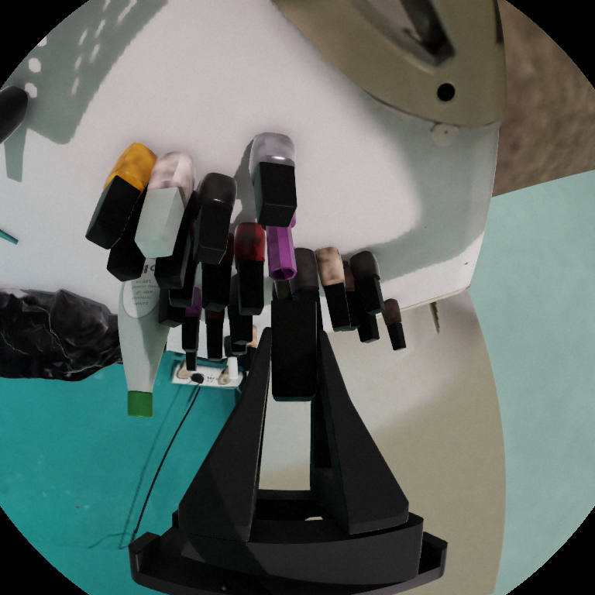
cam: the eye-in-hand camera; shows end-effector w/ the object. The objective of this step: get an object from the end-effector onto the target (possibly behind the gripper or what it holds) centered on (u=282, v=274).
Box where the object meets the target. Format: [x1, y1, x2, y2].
[190, 230, 430, 470]
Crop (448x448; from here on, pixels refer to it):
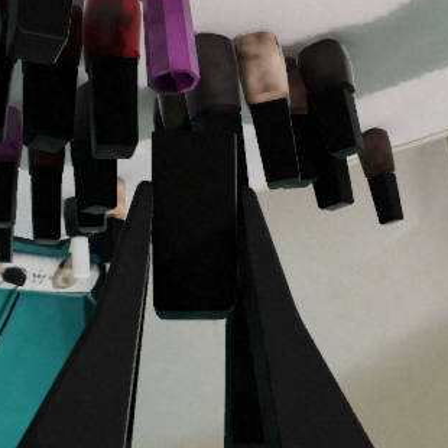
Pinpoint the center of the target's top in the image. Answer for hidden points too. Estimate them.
[173, 82]
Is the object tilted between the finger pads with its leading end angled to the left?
Yes
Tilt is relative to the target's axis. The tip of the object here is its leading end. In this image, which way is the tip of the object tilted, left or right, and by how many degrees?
Right, 6 degrees
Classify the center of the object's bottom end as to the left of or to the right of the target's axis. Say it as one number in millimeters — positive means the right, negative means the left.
3
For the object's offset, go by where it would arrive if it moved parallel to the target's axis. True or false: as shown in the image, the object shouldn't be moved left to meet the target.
False
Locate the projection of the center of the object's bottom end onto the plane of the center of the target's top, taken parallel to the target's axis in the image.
[182, 64]
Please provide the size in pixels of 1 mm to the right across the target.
3.5
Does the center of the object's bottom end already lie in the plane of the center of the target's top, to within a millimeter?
No
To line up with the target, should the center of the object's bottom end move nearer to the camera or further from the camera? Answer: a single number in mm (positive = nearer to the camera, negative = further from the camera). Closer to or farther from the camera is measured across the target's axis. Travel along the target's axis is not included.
-9
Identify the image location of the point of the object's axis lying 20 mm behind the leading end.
[193, 228]
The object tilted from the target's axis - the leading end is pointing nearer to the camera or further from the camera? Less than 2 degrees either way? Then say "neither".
Further
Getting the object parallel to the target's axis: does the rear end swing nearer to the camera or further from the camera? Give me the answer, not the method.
Further
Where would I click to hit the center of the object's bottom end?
[192, 151]
